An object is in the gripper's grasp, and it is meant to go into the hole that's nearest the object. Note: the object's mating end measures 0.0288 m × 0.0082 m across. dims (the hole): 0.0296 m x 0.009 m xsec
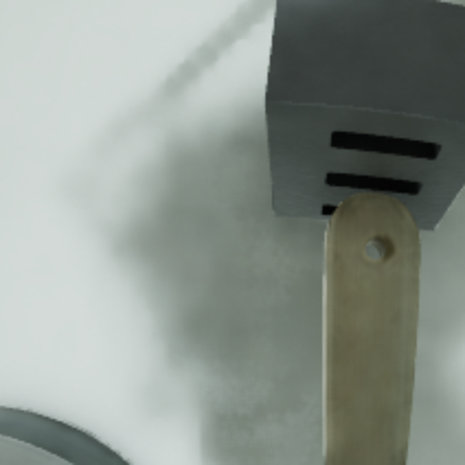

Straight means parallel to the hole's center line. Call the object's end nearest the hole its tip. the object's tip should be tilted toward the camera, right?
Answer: no

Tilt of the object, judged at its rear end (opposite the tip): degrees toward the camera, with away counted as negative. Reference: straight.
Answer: -11°

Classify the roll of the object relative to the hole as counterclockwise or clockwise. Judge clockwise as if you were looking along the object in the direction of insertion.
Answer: Clockwise

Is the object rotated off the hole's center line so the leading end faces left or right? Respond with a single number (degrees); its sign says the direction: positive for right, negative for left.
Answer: -1
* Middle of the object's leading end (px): (373, 195)
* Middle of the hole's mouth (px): (373, 183)
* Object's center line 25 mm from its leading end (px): (372, 272)
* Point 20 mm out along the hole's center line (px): (372, 239)
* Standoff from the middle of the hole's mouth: 0.0046 m
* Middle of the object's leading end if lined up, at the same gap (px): (373, 195)
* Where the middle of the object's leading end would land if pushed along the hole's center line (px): (373, 182)
